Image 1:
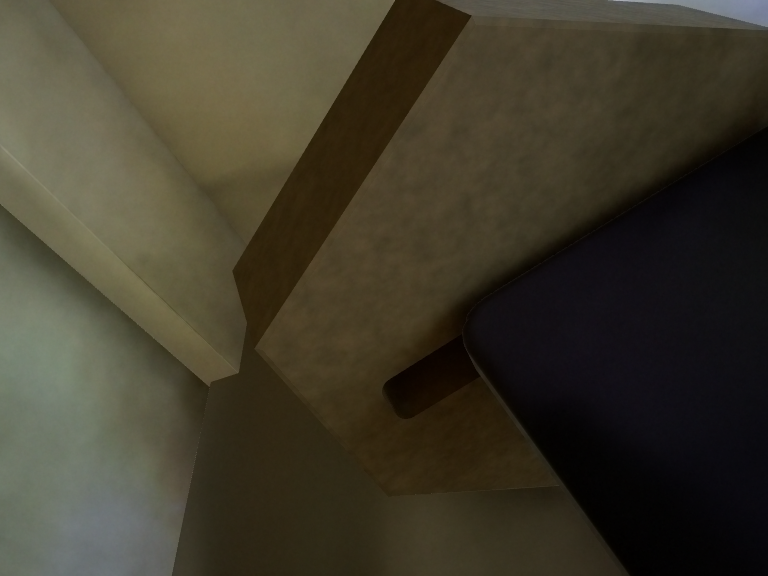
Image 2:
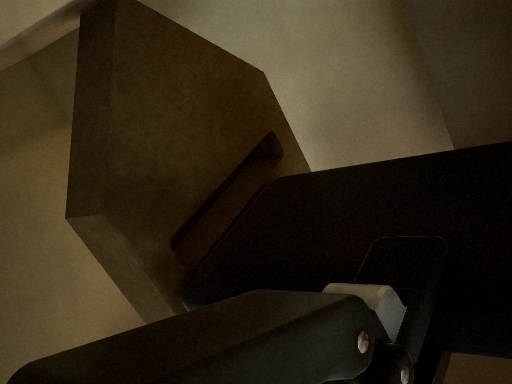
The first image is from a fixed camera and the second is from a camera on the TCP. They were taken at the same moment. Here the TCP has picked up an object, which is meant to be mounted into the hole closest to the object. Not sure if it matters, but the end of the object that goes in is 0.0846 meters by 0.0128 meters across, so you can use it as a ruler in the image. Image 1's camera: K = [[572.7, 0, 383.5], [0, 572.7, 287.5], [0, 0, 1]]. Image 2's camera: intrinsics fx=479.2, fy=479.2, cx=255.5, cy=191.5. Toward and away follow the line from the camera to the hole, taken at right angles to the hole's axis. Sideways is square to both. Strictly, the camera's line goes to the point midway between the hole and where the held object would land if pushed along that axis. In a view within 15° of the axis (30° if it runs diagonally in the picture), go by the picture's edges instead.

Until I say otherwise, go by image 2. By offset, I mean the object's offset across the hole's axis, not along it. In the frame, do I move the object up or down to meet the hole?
up
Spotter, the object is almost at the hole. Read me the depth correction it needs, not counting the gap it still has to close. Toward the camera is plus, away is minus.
-6.3 mm
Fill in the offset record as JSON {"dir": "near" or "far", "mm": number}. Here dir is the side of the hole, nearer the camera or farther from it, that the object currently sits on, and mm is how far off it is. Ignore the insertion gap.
{"dir": "near", "mm": 6.3}
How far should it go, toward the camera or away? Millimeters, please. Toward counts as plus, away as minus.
-6.3 mm
